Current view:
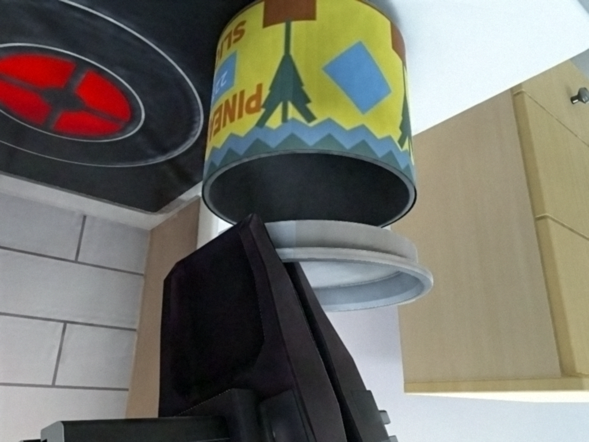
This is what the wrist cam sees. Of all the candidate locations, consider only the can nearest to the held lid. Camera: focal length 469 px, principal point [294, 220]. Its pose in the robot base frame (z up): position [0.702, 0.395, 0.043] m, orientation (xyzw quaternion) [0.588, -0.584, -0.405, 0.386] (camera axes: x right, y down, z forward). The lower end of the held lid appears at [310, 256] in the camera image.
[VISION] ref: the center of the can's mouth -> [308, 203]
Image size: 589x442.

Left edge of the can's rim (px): [210, 202]
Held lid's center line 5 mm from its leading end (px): [310, 274]
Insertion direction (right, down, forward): [0.02, -0.93, 0.37]
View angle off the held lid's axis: 73.4°

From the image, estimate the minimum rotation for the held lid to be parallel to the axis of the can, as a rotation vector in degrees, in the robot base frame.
[-1, 1, 0]
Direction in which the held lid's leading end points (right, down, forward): [0.01, -0.93, 0.36]

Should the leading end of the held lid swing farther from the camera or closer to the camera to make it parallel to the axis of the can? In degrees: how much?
Farther, 1.0°

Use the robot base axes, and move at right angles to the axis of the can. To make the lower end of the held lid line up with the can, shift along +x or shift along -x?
-x

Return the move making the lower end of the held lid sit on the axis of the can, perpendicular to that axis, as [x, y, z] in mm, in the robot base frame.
[-2.8, 0.7, 0.0]
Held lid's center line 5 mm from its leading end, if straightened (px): [309, 274]

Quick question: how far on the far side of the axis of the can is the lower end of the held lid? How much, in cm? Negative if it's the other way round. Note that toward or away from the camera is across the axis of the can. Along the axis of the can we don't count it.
-0.28

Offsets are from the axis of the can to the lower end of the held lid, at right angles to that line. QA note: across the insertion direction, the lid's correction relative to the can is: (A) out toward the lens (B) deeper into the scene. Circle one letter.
B
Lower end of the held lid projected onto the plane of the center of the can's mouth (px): [310, 199]
